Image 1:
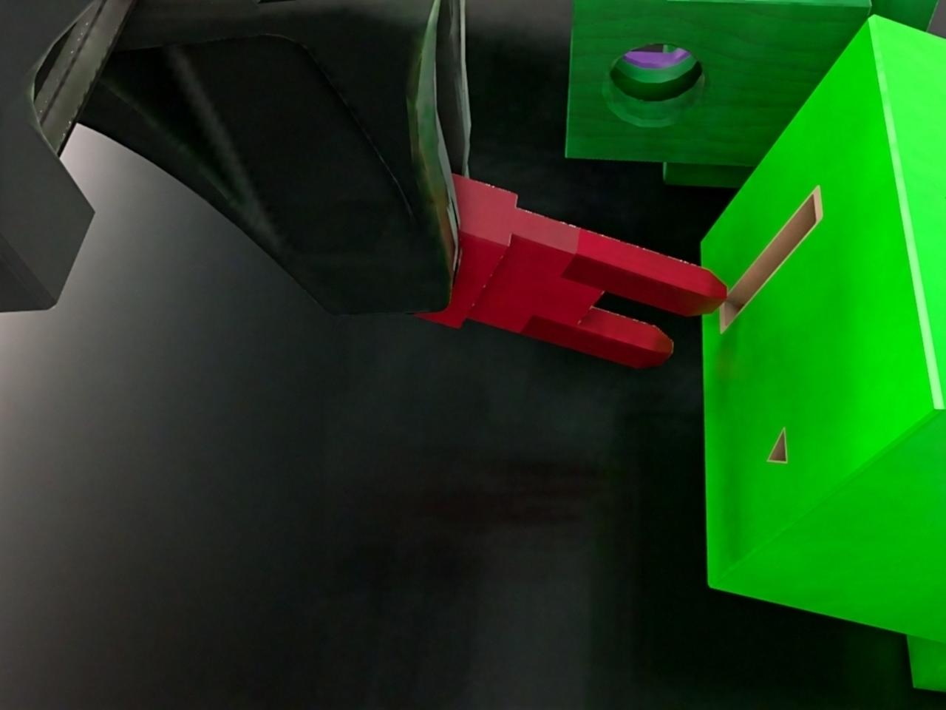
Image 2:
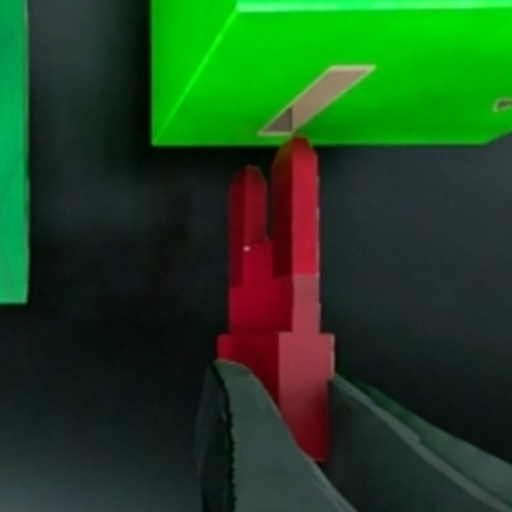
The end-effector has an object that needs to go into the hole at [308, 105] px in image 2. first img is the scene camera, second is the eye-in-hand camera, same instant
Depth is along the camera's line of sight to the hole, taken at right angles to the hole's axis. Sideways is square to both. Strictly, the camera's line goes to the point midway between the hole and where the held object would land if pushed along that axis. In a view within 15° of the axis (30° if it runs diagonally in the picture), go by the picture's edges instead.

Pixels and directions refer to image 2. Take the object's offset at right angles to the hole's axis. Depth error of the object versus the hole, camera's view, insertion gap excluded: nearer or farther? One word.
farther
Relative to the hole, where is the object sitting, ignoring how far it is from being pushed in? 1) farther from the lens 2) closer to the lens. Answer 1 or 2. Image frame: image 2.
1
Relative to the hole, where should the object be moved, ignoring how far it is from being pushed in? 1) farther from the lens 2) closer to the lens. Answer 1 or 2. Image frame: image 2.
2
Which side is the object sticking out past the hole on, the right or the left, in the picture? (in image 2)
left
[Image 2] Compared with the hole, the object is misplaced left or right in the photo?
Left
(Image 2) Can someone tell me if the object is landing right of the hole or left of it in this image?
It's landing left of it.
